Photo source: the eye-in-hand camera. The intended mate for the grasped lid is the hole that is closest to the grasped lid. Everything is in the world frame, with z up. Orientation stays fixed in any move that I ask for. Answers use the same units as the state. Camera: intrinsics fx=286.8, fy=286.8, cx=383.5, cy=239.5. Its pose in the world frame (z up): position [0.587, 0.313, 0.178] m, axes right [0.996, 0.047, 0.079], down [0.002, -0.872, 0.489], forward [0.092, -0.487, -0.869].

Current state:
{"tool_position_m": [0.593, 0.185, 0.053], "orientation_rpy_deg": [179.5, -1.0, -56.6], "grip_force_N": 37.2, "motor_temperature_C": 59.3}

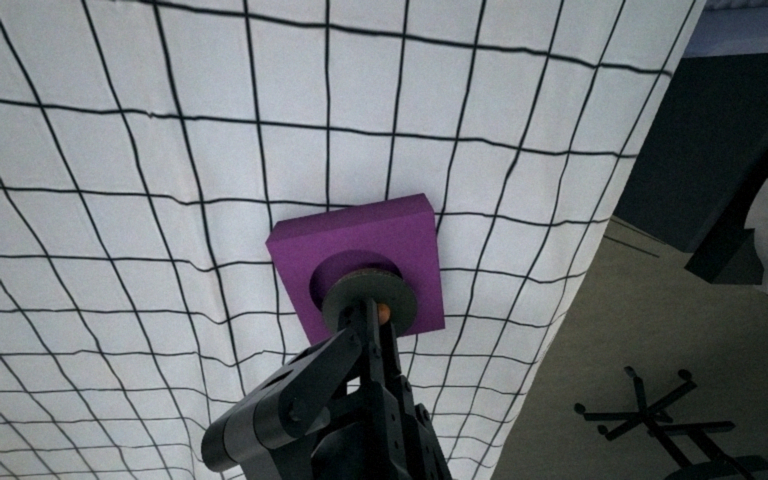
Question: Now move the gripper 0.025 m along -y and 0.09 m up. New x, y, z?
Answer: [0.593, 0.160, 0.143]

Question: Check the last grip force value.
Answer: 37.2 N

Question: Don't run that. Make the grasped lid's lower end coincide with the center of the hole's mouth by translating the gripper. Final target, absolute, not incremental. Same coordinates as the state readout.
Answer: [0.585, 0.193, 0.052]
